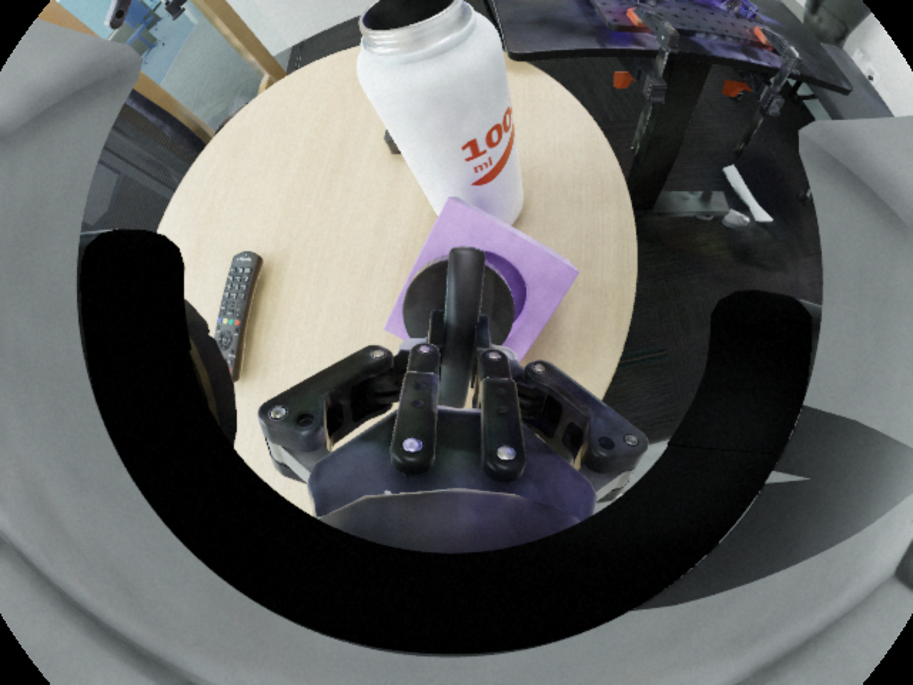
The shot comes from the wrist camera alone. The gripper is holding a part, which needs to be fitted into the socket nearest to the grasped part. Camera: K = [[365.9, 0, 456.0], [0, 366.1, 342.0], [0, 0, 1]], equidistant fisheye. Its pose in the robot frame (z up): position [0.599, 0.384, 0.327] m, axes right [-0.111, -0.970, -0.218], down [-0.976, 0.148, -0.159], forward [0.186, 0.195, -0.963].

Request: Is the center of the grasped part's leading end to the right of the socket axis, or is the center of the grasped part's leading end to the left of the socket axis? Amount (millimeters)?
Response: left, 11 mm

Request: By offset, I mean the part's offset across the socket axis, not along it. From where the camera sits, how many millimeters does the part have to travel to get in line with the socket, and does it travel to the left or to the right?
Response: 11 mm, to the right
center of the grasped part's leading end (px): [458, 304]

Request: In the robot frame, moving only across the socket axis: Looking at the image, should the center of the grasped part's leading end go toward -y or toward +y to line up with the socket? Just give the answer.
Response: -y

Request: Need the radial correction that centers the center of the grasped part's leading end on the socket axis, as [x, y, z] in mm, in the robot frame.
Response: [-3.1, -10.6, -2.0]

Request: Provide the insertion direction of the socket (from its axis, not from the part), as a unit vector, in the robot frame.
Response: [0.55, 0.00, -0.84]
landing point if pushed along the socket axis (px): [460, 297]
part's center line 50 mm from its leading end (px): [458, 333]

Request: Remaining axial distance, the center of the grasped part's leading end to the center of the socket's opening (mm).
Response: Can't tell exactly from this far: about 0 to 25 mm. A closer look would help.

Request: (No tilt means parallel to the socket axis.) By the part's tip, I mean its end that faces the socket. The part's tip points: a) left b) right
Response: a
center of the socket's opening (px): [477, 300]
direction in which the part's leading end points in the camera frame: [0.01, -0.41, 0.91]
